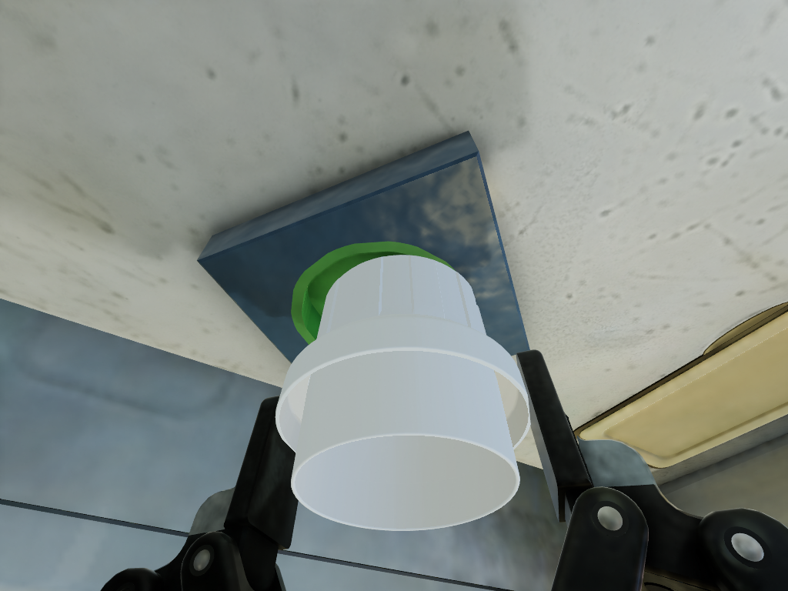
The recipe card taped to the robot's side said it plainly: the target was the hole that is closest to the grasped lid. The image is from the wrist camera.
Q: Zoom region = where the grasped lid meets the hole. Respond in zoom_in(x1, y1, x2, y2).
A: zoom_in(230, 90, 640, 500)
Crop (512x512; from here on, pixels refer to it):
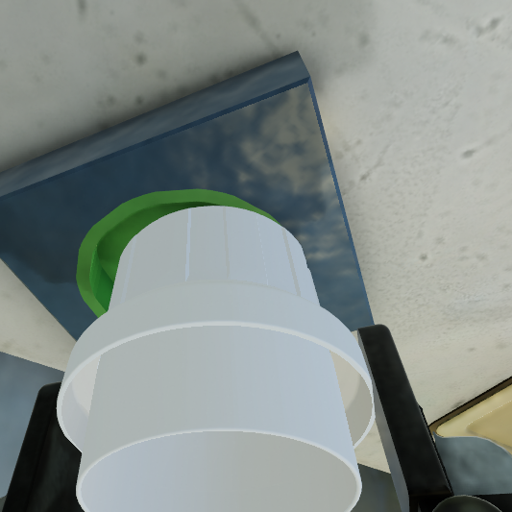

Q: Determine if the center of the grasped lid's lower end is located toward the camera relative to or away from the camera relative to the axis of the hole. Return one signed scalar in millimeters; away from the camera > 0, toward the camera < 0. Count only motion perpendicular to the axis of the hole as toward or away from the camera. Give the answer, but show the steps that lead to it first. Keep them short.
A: Leading end at (212, 281), hole at (188, 282)
Gap along the axis ≈ 3.1 mm
Pushed straight in, it lands at (212, 274)
Its miss has a component of 7.5 px toward the camera
Scale that way ≈ 2.31 px/mm
Offset = 7.5 / 2.31 = 3.2 mm
=> -3.2

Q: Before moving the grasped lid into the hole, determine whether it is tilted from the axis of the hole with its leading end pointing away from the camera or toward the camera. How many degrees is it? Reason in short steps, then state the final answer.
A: If it were straight, the grasped lid would be seen about 44° from end-on
It's seen about 44° from end-on
Its rear end leans 44 - 44 = 0°
=> 0 degrees

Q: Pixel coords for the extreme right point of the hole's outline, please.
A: (286, 280)

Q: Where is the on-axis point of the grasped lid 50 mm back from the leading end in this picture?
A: (216, 433)

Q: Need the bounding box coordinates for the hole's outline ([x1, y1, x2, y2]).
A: [89, 201, 286, 344]

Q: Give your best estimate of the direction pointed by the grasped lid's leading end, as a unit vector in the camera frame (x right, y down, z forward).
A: [-0.01, -0.66, 0.75]

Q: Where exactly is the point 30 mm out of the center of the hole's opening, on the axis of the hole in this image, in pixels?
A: (187, 359)

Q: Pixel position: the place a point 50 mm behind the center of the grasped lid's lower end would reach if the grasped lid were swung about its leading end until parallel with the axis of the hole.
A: (220, 433)

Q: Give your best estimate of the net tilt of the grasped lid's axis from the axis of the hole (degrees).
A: 1 degree
